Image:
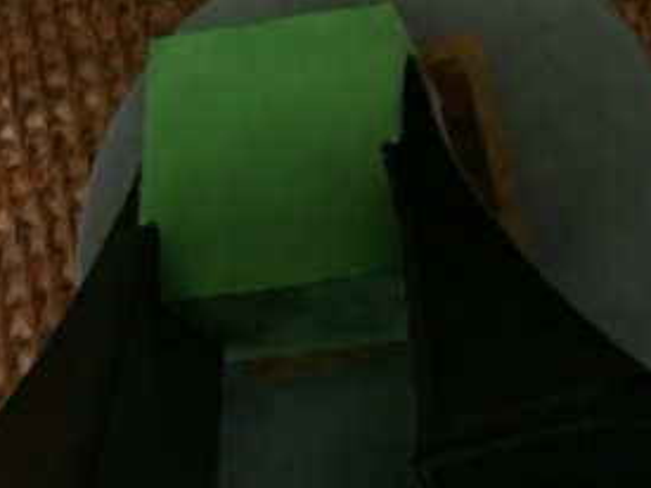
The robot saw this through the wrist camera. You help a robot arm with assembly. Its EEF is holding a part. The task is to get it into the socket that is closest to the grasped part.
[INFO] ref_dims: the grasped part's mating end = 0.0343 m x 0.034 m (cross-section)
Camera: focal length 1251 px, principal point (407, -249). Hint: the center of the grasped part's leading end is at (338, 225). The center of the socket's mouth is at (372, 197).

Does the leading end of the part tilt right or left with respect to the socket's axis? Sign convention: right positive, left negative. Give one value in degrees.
-1
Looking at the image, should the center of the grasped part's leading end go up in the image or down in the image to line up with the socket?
Up
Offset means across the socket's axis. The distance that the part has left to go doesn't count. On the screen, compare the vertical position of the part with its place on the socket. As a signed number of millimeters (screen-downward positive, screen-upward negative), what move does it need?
-4.1 mm
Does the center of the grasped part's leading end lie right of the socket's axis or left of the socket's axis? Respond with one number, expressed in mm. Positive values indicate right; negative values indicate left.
-4.7
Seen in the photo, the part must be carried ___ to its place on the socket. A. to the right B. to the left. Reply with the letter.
A
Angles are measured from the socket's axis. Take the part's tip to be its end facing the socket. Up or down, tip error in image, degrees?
Up 2°
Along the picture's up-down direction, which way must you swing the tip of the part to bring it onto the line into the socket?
Downward
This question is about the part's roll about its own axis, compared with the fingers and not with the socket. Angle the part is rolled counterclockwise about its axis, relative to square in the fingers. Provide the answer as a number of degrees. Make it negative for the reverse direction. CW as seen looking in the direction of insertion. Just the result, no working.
-7
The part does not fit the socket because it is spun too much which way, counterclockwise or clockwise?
clockwise
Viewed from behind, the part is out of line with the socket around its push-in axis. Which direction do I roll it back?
Counterclockwise
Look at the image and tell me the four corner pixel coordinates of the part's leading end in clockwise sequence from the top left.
(231, 129), (440, 97), (461, 334), (226, 365)
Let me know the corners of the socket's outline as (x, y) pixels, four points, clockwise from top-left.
(243, 117), (462, 54), (519, 289), (270, 358)
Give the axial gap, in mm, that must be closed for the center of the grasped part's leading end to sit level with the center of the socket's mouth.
1.0 mm
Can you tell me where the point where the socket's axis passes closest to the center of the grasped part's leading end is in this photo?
(370, 194)
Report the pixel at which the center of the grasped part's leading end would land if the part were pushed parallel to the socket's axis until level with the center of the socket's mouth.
(340, 227)
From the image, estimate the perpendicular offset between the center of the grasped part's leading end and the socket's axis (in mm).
6.2
